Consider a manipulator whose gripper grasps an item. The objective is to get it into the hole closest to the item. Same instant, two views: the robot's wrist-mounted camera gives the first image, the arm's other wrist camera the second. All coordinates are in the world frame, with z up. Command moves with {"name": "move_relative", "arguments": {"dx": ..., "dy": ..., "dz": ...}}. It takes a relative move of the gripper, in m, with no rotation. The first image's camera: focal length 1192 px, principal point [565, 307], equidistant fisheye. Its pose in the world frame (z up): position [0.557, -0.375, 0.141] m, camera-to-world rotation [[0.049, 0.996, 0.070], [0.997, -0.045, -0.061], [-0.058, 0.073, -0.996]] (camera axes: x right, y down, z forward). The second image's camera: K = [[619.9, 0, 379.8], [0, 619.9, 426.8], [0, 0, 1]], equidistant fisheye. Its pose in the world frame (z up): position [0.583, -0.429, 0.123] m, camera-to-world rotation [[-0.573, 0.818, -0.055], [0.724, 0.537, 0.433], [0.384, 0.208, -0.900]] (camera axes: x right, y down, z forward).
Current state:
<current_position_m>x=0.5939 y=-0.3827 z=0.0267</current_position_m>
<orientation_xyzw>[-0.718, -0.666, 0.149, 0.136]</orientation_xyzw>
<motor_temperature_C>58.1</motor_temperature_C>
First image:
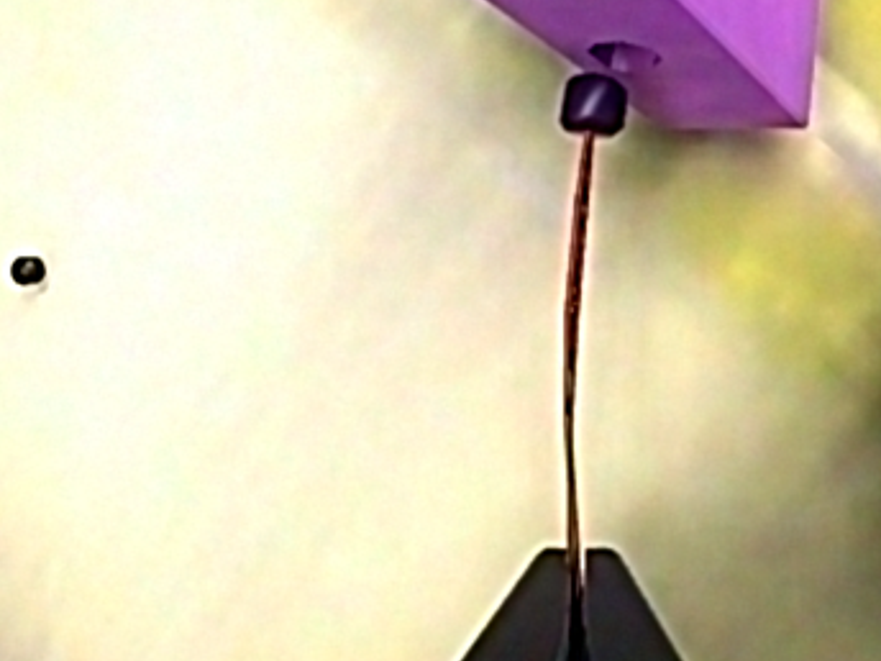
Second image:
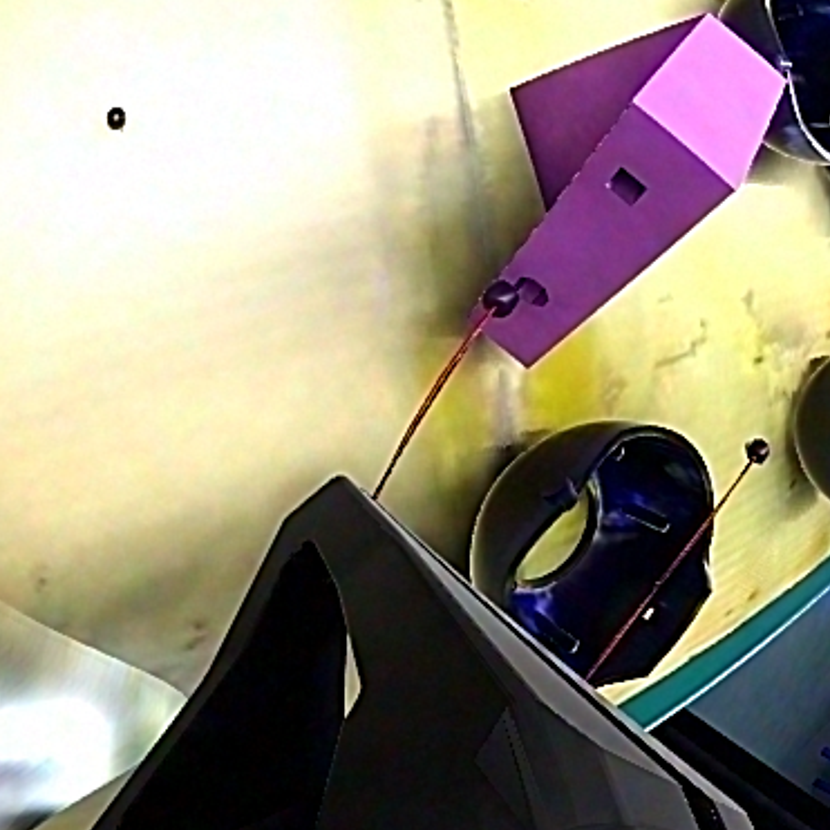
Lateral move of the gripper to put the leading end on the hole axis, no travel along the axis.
{"name": "move_relative", "arguments": {"dx": -0.0001, "dy": 0.0029, "dz": 0.0032}}
